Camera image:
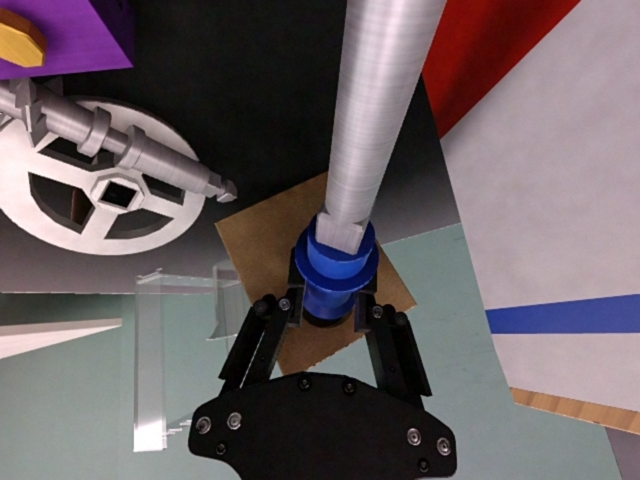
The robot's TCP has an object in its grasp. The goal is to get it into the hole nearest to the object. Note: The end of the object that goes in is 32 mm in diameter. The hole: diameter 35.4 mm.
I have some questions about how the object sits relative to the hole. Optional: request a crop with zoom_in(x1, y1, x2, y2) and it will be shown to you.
zoom_in(190, 140, 480, 430)
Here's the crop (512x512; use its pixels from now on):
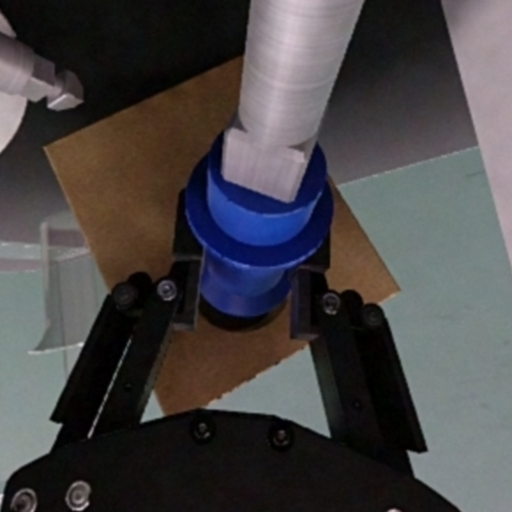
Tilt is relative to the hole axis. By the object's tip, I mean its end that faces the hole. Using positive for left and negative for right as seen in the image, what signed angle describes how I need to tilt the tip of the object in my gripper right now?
-2°
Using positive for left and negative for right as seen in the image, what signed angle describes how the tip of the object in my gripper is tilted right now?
2°
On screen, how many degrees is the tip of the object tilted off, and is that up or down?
14°, down
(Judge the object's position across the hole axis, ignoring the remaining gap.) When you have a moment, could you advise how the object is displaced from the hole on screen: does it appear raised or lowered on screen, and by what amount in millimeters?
Raised, 2.6 mm
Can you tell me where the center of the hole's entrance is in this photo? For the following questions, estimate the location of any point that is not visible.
(239, 275)
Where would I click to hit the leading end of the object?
(244, 265)
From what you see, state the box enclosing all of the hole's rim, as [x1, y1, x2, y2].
[185, 222, 293, 332]
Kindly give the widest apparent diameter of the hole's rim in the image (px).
110 px
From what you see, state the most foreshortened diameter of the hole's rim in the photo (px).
107 px
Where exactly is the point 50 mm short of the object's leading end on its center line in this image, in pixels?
(262, 186)
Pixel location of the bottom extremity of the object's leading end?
(245, 317)
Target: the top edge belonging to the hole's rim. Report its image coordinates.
(239, 222)
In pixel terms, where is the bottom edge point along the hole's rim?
(239, 332)
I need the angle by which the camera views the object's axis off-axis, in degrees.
20 deg
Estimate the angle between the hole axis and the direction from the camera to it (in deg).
6 deg
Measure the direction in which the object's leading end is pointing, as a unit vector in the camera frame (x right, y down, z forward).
[-0.05, 0.51, 0.86]
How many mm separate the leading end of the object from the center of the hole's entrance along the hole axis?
Can't tell exactly when looking along the axis: roughly 6 to 22 mm. A side view would help.
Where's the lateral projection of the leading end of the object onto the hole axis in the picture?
(240, 273)
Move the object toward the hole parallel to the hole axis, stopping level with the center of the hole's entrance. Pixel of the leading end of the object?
(242, 267)
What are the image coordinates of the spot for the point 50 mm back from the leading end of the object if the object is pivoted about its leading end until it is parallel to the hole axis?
(256, 238)
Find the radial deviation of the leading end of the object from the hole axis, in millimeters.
2.8 mm
